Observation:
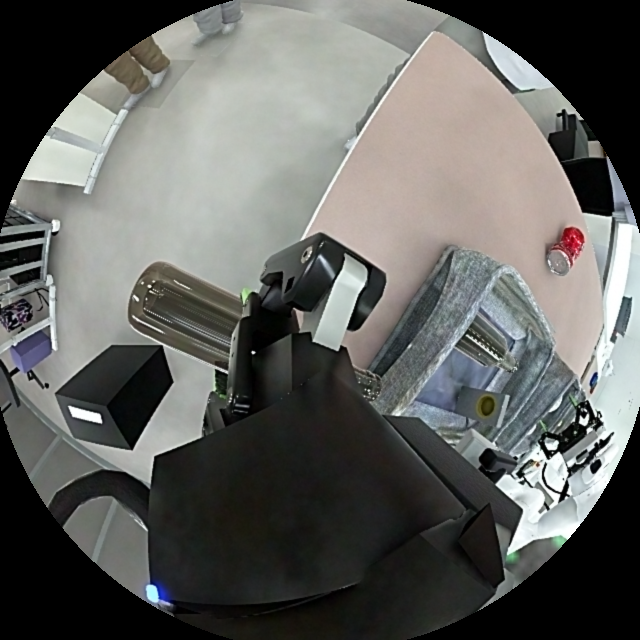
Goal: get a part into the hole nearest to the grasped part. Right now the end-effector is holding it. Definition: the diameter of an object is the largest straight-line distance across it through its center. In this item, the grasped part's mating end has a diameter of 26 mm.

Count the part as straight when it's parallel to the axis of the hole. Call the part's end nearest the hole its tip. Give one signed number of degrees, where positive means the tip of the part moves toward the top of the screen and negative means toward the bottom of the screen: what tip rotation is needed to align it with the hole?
4

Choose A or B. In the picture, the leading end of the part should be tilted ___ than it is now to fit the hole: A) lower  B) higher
B

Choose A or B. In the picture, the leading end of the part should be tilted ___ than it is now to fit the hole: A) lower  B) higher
B

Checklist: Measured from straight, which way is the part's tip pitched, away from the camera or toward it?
The tip is pitched 6° away from the camera.

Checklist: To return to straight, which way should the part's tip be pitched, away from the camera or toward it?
The tip should be pitched 6° toward the camera.

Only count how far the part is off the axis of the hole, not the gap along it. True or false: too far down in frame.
True
